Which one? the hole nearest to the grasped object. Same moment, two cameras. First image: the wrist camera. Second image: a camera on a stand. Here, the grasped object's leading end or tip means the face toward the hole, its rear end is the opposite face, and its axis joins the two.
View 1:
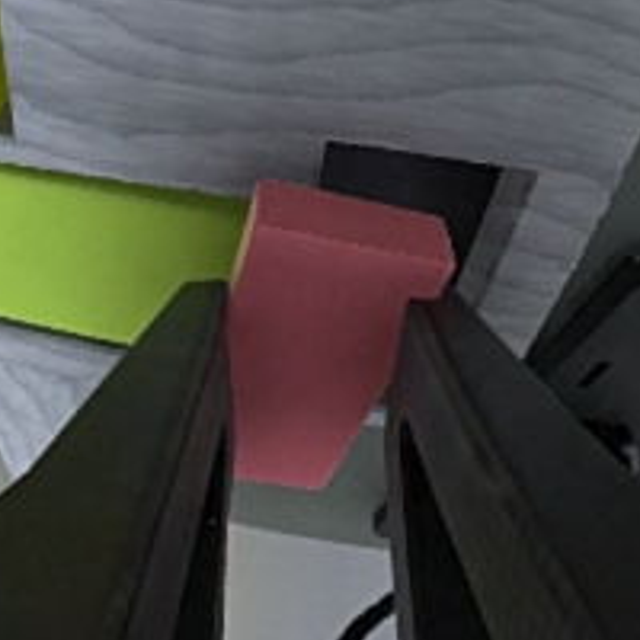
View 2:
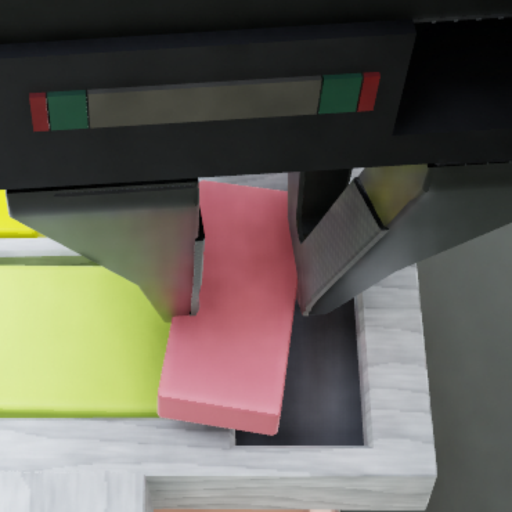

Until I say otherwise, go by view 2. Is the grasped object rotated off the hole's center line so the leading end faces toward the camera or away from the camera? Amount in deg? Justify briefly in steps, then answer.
If it were straight, the grasped object would be seen about 27° from end-on
It's seen about 32° from end-on
Its rear end leans 32 - 27 = 5° away from the camera, so its leading end points toward the camera
=> Toward, 5°
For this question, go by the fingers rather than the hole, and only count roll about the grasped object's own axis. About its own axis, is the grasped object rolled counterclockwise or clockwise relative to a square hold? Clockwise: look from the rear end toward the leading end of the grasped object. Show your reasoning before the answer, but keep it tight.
Across its leading end, its midline runs from (178, 304) to (291, 321)
Square in the fingers, that would run from (177, 316) to (291, 309)
So it's rolled about 14° clockwise
=> Clockwise
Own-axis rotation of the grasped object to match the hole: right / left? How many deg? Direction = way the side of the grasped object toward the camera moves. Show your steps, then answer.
Across its leading end, its midline runs from (178, 304) to (291, 321)
Matched to the hole, that would run from (177, 311) to (292, 314)
So it's rolled about 8° left
=> Right, 8°
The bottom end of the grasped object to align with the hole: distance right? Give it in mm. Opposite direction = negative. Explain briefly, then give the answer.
Leading end at (234, 313), hole at (295, 318)
Gap along the axis ≈ 5.3 mm
Pushed straight in, it lands at (235, 327)
Its miss has a component of 60.4 px left
Scale that way ≈ 5.91 px/mm
Offset = 60.4 / 5.91 = 10.2 mm
=> 10.2
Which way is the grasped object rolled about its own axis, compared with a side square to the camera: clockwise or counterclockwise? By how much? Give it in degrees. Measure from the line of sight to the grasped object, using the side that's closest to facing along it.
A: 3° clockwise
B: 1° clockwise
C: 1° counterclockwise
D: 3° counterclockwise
A
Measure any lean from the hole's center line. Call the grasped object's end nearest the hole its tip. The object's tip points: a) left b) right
a
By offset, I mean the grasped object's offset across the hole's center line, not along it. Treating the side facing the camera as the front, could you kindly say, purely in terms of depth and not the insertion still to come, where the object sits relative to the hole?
In front of it
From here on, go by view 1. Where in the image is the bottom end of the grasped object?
(296, 340)
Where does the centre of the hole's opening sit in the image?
(385, 308)
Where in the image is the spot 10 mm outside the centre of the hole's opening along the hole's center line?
(386, 375)
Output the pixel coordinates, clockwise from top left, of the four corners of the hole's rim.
(322, 140), (535, 172), (424, 414), (276, 398)
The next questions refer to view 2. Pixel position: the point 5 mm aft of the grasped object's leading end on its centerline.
(236, 297)
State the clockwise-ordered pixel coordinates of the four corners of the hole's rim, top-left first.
(229, 205), (353, 202), (371, 445), (231, 446)
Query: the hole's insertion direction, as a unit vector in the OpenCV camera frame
[0.11, 0.51, 0.85]
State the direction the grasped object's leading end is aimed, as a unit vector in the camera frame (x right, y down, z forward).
[0.04, 0.58, 0.82]
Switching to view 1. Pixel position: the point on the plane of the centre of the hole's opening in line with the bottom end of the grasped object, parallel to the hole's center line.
(299, 306)
